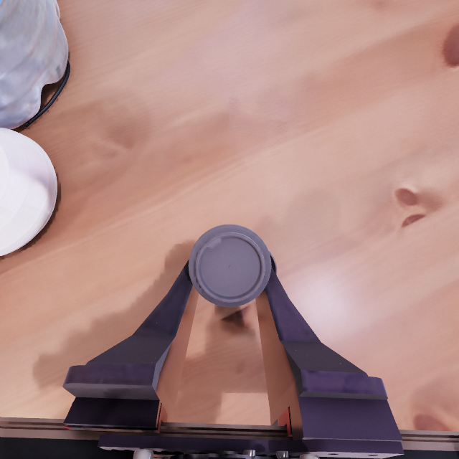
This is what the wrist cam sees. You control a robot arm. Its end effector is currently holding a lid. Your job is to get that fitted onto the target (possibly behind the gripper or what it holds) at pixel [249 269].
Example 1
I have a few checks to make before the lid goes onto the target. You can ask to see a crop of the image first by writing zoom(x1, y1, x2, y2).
zoom(130, 140, 320, 330)
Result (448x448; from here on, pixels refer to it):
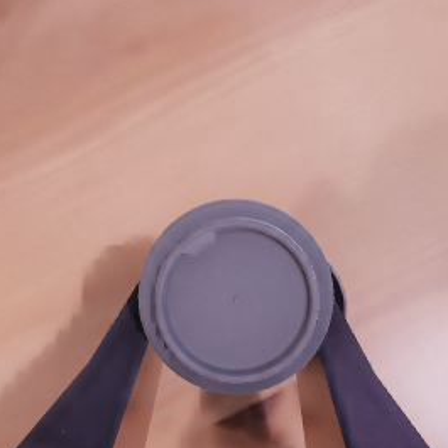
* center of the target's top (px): (282, 306)
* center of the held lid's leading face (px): (235, 295)
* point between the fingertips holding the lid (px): (233, 259)
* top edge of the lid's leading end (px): (236, 198)
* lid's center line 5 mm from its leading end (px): (236, 299)
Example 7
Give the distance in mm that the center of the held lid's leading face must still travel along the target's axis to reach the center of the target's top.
Can't tell exactly when looking along the axis: about 24 to 42 mm. A side view would help.
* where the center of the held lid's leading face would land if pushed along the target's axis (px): (235, 307)
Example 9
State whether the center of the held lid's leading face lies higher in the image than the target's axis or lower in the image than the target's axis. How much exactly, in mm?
lower, 0.2 mm
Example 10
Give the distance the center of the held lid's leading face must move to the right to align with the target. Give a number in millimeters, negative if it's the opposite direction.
11.2
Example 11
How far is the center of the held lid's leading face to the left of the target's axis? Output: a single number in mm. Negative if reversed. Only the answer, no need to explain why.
11.2
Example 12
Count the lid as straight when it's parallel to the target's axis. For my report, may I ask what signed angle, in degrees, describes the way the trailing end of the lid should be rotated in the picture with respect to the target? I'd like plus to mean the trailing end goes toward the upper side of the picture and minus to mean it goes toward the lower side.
+13°
